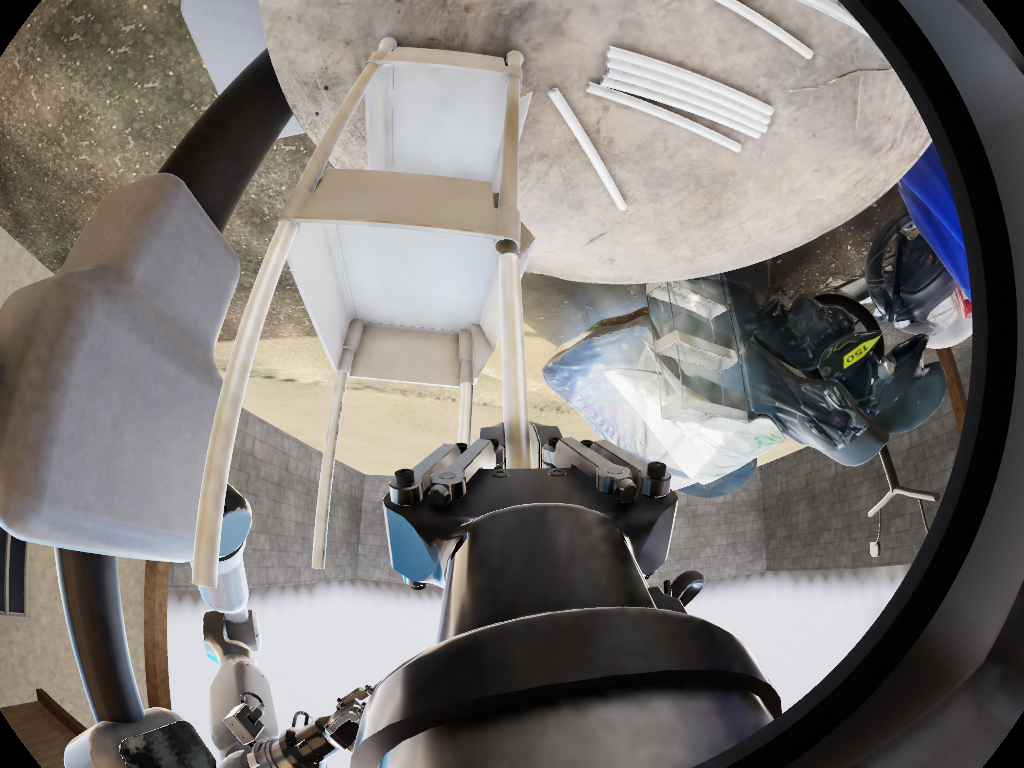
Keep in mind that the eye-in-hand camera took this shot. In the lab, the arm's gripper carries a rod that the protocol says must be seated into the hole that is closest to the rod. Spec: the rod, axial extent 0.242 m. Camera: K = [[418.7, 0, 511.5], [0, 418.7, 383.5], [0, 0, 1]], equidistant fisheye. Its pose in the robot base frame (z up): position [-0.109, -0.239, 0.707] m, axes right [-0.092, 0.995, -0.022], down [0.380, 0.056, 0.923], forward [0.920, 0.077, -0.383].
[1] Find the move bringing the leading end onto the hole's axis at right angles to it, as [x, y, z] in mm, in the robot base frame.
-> [-9.6, -2.6, 0.0]
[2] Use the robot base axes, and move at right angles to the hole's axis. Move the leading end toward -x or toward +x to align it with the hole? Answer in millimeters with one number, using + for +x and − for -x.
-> -9.6
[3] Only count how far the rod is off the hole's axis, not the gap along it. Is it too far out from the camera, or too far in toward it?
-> Too far out from the camera, 9.7 mm.
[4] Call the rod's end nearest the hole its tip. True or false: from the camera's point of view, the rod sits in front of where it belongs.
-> False
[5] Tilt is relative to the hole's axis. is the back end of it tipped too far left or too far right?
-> right
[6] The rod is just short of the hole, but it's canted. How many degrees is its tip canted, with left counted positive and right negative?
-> +3°
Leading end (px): x=509, y=259
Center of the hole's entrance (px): x=506, y=246
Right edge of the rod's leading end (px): x=519, y=259
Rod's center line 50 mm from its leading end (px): x=511, y=320
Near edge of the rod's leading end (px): x=509, y=252
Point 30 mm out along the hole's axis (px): x=505, y=281
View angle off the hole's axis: 49°
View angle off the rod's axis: 50°
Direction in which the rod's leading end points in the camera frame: [-0.04, -0.92, 0.40]
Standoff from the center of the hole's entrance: 3.1 mm
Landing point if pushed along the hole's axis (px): x=509, y=255
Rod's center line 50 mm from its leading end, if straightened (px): x=506, y=320
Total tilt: 3°
